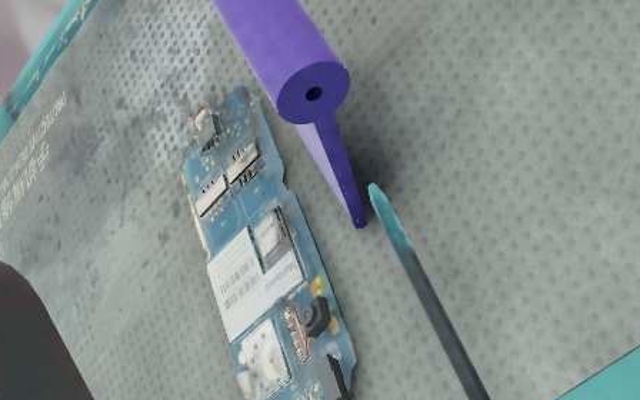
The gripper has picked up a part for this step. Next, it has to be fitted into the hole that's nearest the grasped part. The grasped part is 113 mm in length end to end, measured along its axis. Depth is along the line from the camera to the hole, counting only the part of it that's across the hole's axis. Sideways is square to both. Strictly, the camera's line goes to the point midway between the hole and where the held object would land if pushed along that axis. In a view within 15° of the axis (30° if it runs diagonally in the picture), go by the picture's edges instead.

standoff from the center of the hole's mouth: 27 mm
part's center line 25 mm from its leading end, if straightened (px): [423, 266]
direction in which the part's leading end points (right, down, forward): [-0.34, -0.72, 0.61]
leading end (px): [371, 186]
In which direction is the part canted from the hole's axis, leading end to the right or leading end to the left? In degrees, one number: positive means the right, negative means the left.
5
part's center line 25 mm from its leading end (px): [412, 267]
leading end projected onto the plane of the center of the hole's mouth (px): [323, 110]
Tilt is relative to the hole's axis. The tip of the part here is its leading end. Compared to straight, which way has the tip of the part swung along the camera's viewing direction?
Away from the camera
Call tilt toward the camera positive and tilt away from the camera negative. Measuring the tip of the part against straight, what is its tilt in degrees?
-4°
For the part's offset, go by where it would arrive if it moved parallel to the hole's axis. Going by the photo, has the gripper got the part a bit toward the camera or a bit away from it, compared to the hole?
A bit away from the camera, 7 mm.
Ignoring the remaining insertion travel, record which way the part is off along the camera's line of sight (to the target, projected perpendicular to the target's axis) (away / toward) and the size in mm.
Away, 7 mm
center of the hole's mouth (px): [314, 93]
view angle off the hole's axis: 48°
